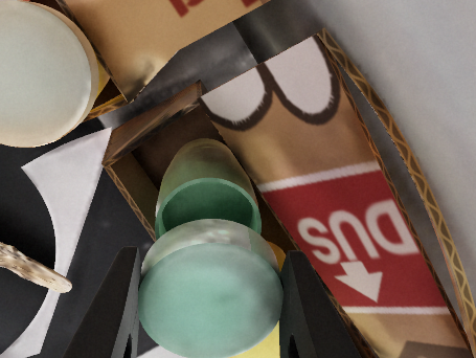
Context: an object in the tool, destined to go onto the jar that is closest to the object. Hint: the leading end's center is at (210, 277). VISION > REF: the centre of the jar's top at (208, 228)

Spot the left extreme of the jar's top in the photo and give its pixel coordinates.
(154, 233)
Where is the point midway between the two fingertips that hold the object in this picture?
(212, 261)
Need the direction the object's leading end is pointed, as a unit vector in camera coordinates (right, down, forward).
[-0.07, -0.37, 0.93]
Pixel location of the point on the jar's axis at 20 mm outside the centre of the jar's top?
(211, 271)
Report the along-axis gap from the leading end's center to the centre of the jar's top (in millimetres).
8
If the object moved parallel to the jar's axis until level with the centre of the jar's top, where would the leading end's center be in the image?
(209, 259)
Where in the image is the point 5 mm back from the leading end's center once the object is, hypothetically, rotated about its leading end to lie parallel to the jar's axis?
(211, 289)
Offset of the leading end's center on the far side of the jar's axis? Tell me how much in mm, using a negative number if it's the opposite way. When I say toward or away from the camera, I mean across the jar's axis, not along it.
+8
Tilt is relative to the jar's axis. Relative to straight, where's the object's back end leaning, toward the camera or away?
It's leaning away from the camera.
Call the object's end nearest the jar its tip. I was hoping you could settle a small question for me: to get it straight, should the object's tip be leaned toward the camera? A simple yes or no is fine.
No
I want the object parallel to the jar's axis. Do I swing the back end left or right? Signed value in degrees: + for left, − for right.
-1.5
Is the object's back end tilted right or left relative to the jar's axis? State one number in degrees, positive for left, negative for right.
+1.5
